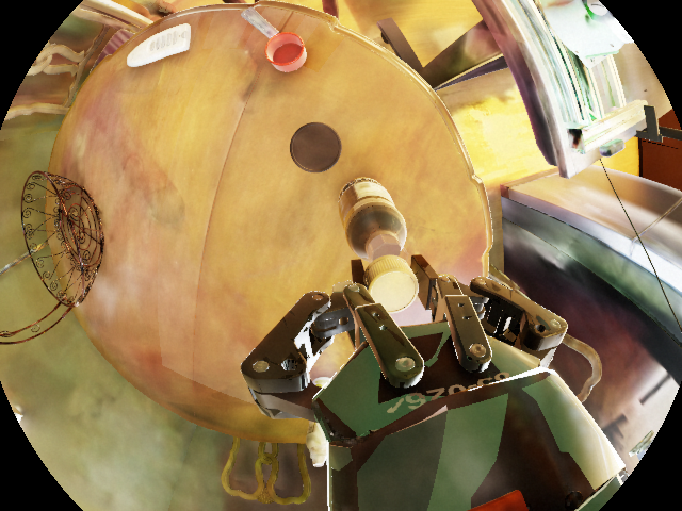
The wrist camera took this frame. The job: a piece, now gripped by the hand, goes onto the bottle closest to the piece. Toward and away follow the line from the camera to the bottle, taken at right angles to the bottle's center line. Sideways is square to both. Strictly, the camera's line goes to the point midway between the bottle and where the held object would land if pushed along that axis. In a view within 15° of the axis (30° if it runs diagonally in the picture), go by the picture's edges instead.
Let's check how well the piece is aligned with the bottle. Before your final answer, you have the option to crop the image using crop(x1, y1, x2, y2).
crop(310, 210, 420, 320)
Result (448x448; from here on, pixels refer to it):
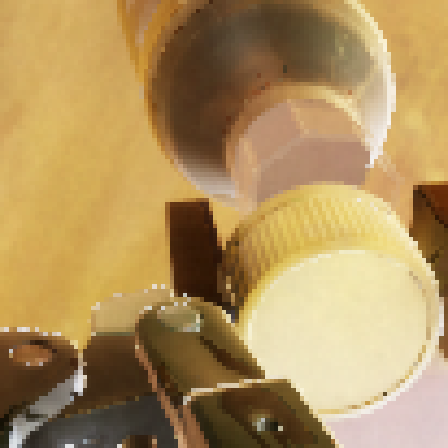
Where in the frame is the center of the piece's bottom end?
[316, 275]
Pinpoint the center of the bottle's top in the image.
[324, 203]
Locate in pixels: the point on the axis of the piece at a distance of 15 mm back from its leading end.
[334, 322]
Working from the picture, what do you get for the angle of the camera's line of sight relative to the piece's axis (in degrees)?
30.7
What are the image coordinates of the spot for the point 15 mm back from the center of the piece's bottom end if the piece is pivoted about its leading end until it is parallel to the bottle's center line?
[333, 323]
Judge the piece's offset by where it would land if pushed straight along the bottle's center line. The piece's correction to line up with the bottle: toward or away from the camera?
Toward
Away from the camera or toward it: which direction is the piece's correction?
Toward the camera.
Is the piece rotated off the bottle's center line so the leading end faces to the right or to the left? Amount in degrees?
1.0° left
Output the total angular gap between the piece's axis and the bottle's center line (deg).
1.2
